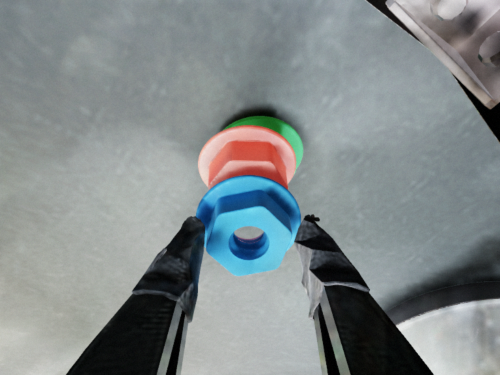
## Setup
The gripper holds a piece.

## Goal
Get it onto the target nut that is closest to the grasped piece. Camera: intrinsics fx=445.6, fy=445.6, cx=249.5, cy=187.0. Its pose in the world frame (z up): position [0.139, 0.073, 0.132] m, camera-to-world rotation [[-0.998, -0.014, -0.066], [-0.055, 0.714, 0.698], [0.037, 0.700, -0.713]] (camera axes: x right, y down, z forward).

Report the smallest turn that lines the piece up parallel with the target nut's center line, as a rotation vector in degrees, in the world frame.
[-17, -2, 0]
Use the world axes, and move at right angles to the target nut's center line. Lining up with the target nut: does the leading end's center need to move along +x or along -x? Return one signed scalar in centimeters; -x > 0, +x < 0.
0.0
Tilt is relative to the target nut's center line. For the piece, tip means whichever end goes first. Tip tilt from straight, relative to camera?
17° away from the camera.
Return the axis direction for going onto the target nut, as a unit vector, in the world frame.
[0.00, 0.00, -1.00]
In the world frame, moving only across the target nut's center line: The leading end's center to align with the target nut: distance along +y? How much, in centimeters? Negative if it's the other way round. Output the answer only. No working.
-0.6
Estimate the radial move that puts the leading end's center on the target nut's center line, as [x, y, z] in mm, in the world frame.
[-0.1, -5.9, 0.0]
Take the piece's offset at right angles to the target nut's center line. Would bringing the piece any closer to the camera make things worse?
No
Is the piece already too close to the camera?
No
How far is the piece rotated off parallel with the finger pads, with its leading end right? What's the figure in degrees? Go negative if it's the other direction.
-1
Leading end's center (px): (248, 220)
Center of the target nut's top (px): (248, 189)
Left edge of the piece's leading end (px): (195, 223)
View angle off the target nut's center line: 45°
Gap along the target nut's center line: 0.9 cm
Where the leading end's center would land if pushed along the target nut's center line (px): (247, 201)
